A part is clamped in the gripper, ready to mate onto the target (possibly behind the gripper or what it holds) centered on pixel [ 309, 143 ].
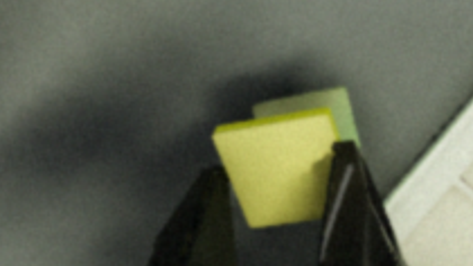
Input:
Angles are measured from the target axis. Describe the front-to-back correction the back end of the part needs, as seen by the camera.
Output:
Leaning toward the camera

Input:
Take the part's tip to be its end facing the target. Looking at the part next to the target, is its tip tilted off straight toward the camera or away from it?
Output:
Its tip is tilted off toward the camera.

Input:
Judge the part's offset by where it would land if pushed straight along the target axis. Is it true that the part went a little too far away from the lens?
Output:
No

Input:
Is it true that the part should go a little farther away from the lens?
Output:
Yes

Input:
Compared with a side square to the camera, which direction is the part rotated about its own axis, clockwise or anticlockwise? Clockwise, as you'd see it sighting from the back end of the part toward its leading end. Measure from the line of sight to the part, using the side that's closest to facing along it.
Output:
anticlockwise

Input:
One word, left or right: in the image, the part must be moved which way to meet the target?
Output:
right
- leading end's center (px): [289, 165]
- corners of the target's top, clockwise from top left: [251, 107], [345, 87], [368, 180], [274, 198]
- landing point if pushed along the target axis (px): [304, 120]
